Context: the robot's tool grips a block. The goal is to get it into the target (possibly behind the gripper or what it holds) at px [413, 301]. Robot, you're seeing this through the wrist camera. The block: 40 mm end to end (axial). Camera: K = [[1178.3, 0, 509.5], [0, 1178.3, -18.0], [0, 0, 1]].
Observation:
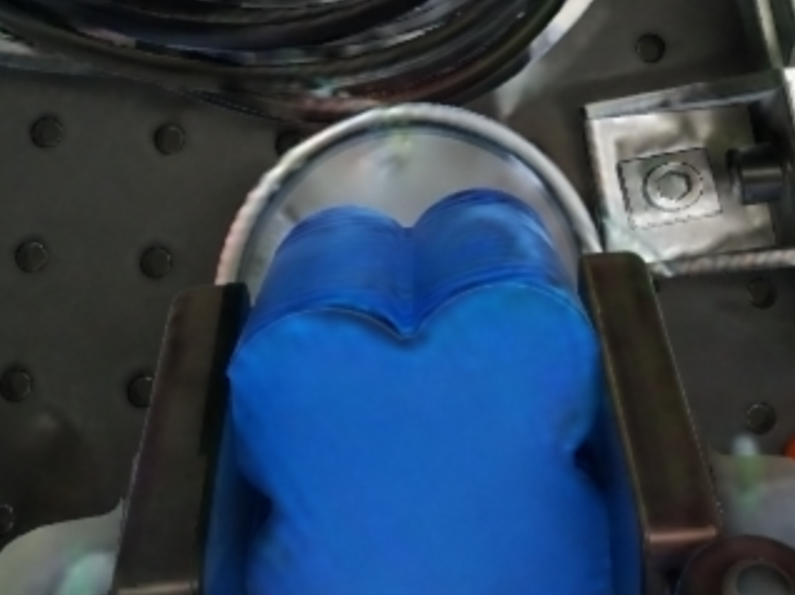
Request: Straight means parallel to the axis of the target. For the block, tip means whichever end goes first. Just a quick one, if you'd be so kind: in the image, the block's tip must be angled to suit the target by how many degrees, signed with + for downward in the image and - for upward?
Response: +12°

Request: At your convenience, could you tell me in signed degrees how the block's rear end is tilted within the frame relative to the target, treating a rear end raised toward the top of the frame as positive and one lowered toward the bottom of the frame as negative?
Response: -12°

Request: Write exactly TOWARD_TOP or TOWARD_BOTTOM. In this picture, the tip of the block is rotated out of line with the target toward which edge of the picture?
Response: TOWARD_TOP

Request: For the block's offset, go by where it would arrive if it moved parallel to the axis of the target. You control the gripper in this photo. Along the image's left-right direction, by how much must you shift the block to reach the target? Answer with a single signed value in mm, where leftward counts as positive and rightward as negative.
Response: +1.5 mm

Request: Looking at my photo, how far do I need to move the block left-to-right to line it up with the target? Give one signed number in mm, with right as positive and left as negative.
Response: -1.5 mm

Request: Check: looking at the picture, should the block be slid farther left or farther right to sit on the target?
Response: Farther left

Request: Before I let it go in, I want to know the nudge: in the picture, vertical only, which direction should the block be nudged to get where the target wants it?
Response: Up
